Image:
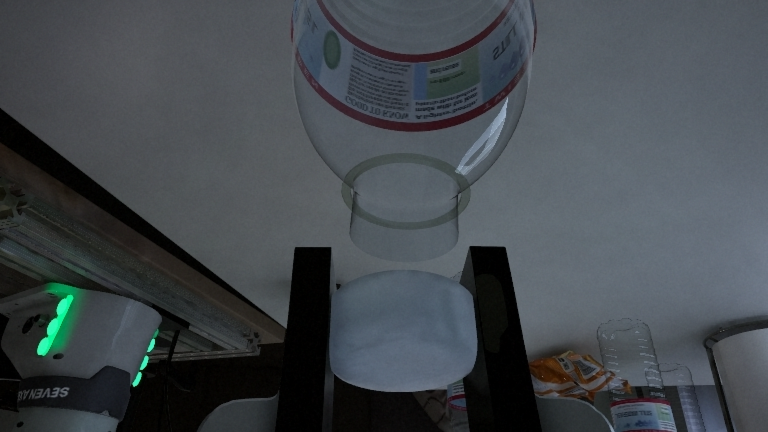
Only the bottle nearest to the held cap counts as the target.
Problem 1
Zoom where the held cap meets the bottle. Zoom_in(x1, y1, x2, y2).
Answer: zoom_in(290, 110, 580, 400)
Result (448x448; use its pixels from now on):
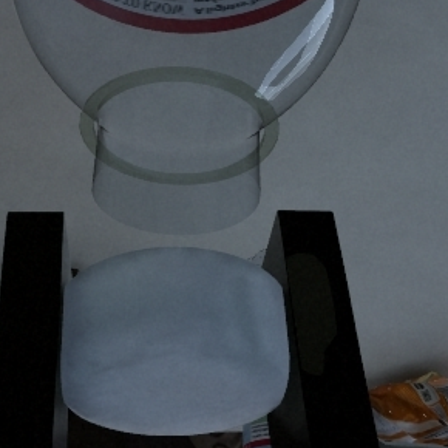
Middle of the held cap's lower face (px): (171, 307)
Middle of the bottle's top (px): (175, 196)
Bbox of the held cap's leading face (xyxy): [57, 244, 285, 357]
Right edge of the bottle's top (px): (261, 200)
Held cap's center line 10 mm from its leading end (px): (173, 383)
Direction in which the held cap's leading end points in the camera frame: [-0.01, -0.77, 0.64]
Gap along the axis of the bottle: 14.8 mm
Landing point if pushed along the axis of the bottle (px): (175, 204)
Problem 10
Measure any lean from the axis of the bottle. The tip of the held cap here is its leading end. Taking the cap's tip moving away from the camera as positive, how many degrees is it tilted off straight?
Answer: 7°
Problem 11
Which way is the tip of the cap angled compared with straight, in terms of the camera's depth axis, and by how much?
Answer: Away from the camera, 7°
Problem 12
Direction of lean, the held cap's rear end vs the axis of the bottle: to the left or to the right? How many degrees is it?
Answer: 4° right
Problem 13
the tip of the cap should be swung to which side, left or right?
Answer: right
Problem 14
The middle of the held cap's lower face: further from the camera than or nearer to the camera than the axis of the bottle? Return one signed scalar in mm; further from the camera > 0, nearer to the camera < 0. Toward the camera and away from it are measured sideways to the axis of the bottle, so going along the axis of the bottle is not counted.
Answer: 2.0
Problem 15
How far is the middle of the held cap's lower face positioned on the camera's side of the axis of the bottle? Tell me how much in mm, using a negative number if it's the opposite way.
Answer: -2.0
